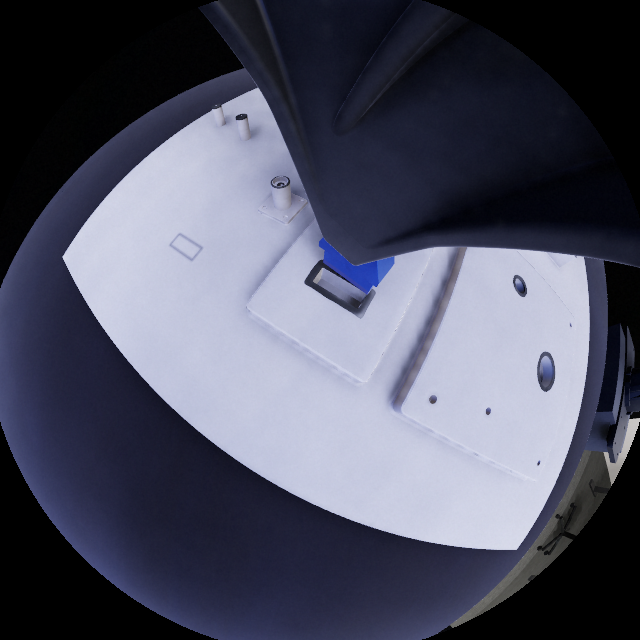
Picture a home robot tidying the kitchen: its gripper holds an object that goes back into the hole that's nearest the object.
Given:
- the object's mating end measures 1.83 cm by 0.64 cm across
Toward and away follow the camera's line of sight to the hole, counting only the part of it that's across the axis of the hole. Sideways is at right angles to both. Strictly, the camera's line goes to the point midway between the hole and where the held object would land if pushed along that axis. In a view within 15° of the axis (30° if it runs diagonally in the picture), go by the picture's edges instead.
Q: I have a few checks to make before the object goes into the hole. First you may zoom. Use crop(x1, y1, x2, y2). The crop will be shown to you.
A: crop(290, 230, 390, 330)
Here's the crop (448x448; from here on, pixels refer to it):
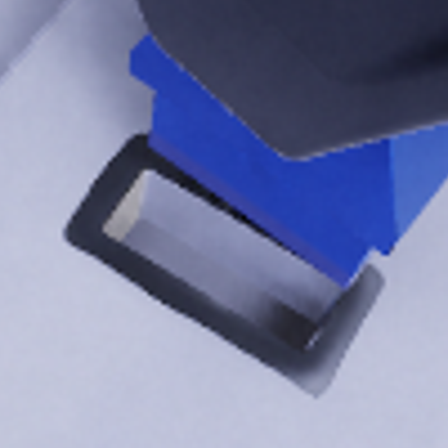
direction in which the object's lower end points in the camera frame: [-0.05, 0.30, 0.95]
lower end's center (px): [270, 187]
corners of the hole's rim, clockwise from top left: [148, 160], [350, 284], [305, 358], [97, 229]

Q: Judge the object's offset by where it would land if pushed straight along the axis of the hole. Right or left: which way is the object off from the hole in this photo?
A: It's off to the right.
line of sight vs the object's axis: 31.5 degrees
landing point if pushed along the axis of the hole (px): [253, 228]
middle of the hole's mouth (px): [225, 256]

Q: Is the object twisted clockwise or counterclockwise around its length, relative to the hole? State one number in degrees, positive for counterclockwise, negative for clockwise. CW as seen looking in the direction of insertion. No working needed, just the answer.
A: -6.7

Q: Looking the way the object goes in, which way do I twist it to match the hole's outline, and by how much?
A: Counterclockwise, 6.7°
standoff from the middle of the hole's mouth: 7.7 mm

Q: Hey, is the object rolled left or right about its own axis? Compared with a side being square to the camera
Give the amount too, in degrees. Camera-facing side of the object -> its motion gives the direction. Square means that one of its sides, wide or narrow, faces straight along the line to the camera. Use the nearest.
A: left, 19.4 degrees

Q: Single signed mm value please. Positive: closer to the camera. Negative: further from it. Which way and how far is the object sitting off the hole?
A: -3.2
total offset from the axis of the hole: 3.5 mm
